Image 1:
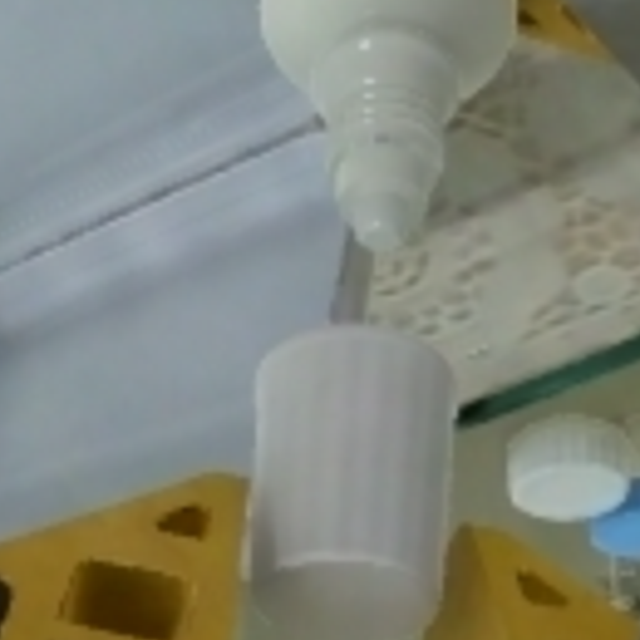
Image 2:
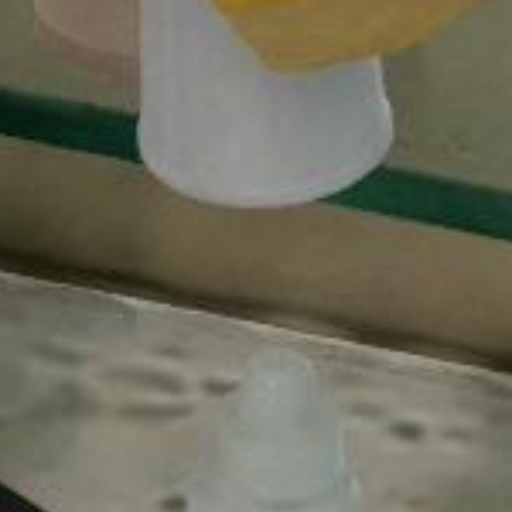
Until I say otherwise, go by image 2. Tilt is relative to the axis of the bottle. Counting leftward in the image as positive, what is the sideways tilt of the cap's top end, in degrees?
5°
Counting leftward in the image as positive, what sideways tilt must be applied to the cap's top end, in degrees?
-5°
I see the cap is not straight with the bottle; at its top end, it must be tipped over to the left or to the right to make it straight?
It must be tipped to the right.
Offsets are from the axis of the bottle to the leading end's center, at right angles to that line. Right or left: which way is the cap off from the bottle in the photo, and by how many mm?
Left, 2.1 mm
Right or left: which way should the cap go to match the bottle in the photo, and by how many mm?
Right, 2.1 mm
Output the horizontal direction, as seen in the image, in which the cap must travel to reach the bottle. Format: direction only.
right
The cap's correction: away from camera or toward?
Away from the camera.
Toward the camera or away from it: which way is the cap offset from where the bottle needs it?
Toward
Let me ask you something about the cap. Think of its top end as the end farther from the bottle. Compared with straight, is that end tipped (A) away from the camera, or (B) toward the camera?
B
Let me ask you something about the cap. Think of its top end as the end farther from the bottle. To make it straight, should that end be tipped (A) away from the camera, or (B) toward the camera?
A
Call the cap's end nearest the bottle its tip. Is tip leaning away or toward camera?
away
